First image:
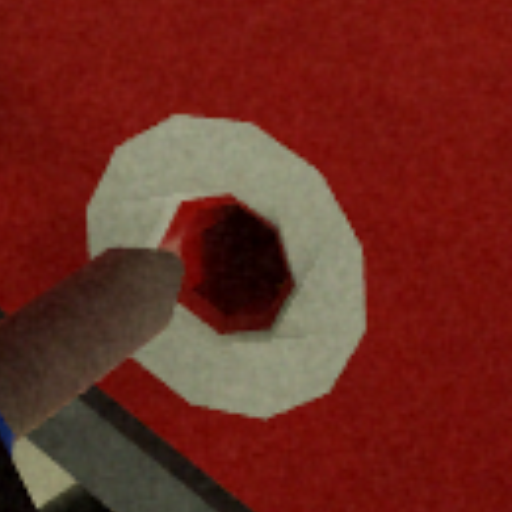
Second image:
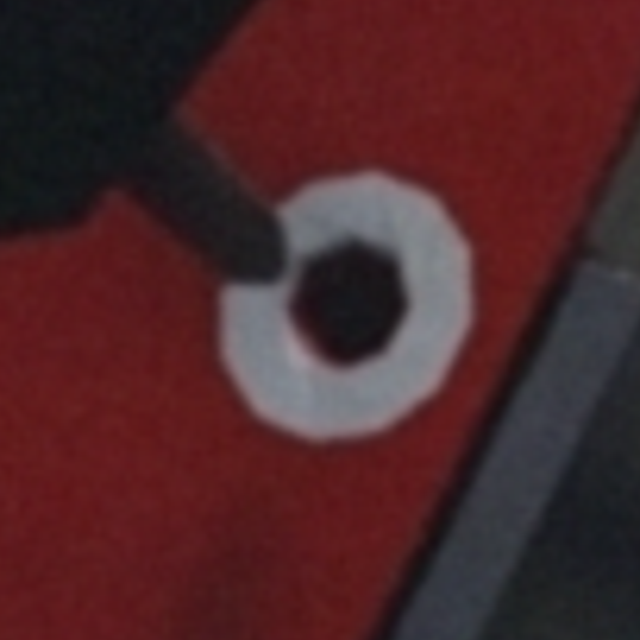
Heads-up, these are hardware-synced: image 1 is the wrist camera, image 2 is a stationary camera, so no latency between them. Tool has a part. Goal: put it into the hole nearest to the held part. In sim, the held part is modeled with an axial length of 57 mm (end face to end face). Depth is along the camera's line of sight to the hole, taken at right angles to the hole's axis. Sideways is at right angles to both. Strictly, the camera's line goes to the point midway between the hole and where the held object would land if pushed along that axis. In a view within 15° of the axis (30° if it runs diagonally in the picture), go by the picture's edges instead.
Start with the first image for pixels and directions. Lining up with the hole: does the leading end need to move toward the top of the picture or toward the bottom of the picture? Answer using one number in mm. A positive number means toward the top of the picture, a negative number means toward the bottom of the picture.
-1.7
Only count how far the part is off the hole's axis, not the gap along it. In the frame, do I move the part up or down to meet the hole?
down
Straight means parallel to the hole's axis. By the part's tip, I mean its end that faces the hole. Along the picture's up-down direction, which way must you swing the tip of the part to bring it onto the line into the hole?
Downward
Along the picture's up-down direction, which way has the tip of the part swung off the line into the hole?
Upward
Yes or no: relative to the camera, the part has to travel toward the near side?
No
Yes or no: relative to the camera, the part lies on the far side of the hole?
No
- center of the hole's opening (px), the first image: [220, 267]
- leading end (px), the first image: [170, 264]
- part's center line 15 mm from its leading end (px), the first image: [44, 354]
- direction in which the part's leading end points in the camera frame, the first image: [0.62, -0.28, 0.73]
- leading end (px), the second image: [274, 271]
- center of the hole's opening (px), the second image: [344, 305]
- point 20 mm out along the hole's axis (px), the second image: [217, 203]
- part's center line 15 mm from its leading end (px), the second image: [180, 180]
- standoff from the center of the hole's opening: 6.8 mm
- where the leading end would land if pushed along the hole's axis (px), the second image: [314, 303]
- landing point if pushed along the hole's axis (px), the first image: [225, 233]
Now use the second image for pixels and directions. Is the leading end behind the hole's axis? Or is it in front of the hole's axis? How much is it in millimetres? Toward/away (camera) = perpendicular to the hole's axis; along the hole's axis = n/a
behind, 2.1 mm
